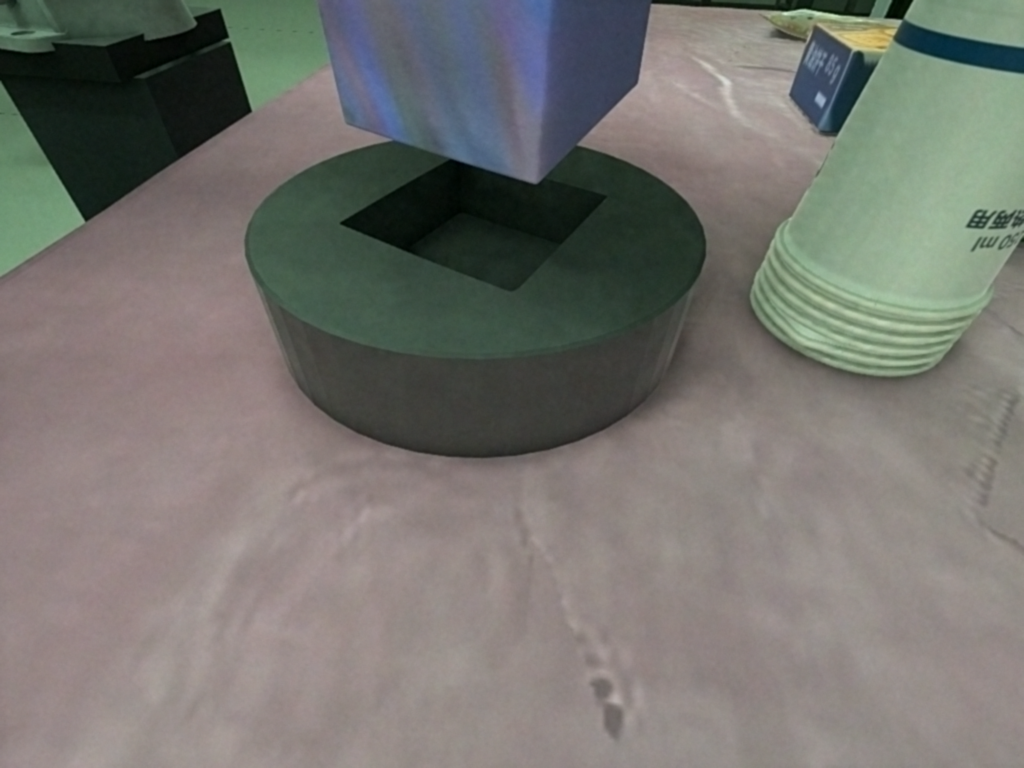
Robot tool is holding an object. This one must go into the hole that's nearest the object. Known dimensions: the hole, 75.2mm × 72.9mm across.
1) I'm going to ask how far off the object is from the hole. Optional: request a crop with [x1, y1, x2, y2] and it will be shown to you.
[110, 0, 720, 610]
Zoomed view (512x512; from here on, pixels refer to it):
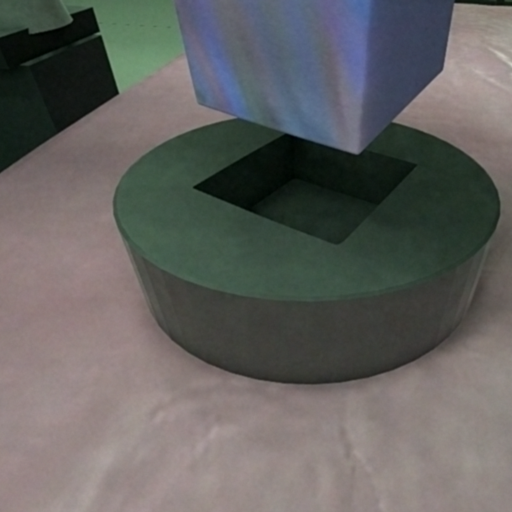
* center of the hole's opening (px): [311, 176]
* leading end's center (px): [325, 88]
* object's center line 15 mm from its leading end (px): [323, 42]
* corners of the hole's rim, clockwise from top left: [184, 188], [292, 129], [423, 165], [337, 245]
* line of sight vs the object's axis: 68°
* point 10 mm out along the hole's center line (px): [310, 153]
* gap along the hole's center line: 34.5 mm
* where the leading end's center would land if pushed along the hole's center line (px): [324, 176]
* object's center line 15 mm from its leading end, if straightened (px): [325, 41]

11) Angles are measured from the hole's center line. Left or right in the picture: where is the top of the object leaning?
Left

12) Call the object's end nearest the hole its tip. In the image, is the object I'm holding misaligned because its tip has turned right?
Yes

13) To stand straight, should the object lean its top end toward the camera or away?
away

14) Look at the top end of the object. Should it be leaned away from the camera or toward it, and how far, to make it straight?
Away from the camera, 6 degrees
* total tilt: 6°
